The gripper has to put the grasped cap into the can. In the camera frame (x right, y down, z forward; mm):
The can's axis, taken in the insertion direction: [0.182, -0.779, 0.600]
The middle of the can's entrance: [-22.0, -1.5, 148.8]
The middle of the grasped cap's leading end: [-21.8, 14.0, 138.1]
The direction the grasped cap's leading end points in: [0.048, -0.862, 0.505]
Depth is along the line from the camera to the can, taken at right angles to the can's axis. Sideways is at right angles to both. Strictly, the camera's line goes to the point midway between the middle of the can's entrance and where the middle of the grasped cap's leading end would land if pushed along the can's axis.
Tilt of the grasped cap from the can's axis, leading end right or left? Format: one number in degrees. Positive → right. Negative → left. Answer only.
-9.5
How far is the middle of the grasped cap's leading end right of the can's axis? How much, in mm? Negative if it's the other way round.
4
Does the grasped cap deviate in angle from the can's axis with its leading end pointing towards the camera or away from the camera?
Towards
